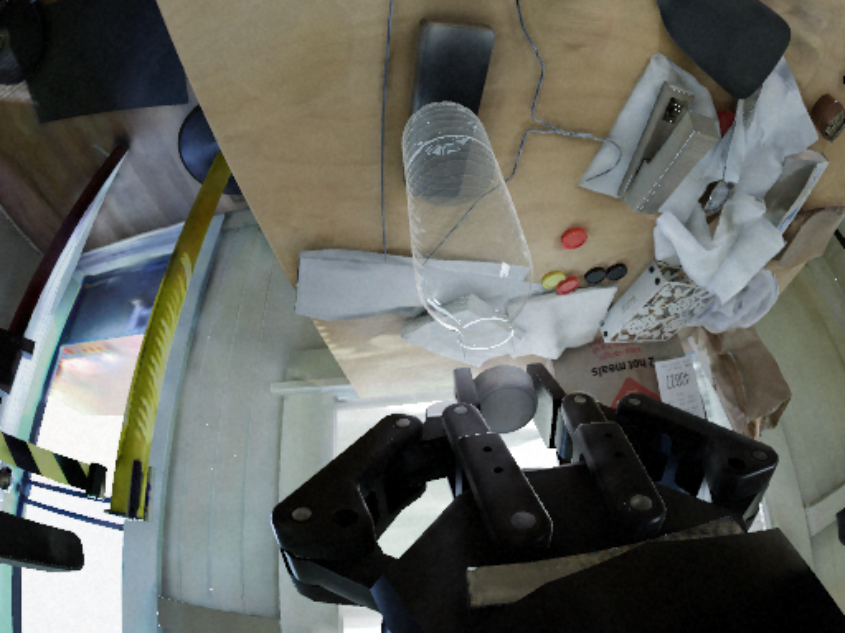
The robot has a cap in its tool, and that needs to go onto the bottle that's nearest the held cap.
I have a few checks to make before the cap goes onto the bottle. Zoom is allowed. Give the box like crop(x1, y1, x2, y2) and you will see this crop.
crop(410, 250, 580, 420)
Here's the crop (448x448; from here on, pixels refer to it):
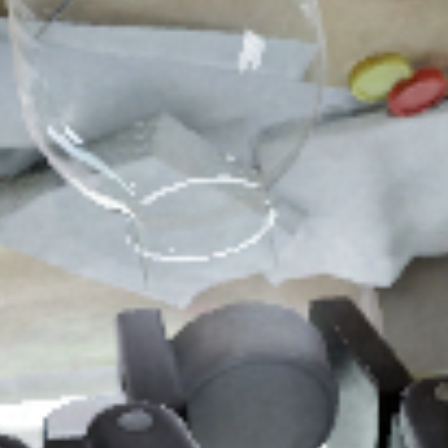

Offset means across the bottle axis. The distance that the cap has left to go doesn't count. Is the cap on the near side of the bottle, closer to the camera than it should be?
Yes

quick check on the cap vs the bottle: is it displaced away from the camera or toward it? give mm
toward the camera, 7 mm

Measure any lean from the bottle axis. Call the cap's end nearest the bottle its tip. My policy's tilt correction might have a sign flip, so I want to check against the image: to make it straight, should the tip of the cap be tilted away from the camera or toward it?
The tip should be tilted toward the camera.
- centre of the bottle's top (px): x=202, y=227
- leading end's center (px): x=240, y=374
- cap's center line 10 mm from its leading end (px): x=252, y=414
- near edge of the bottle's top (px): x=194, y=187
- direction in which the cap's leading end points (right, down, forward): [-0.01, -0.45, 0.89]
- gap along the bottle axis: 32 mm
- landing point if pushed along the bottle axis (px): x=208, y=205
